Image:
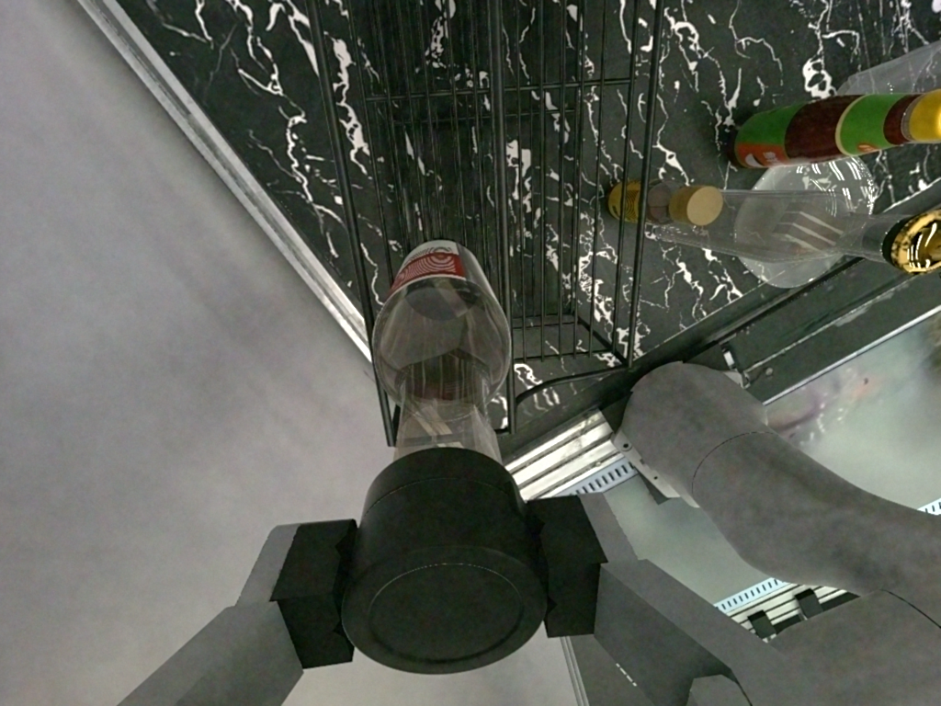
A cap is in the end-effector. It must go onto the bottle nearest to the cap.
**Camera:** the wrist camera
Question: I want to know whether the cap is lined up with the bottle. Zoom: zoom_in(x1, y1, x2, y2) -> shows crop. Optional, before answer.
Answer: zoom_in(300, 390, 600, 690)
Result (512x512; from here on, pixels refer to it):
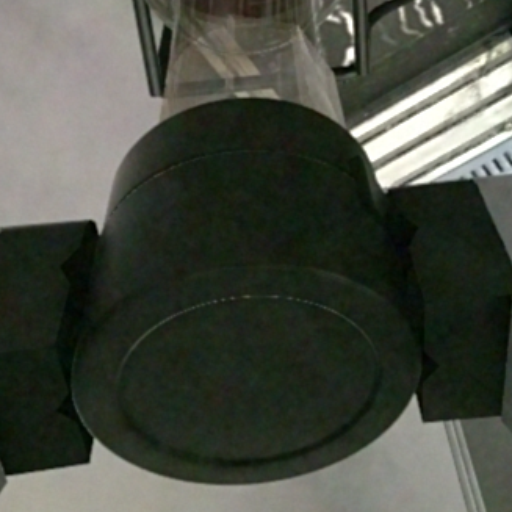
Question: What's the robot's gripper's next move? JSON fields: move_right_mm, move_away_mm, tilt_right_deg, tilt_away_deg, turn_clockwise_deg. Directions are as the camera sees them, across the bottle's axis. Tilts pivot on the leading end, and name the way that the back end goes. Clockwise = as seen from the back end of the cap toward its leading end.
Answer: {"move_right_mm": 0.5, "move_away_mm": 4.5, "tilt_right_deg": 0, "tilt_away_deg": -2, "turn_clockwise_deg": 0}
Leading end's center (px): [245, 201]
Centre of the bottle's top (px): [249, 170]
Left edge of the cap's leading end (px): [111, 208]
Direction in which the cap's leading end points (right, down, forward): [-0.08, -0.42, 0.90]
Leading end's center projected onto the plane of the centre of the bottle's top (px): [244, 144]
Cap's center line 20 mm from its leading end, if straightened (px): [247, 351]
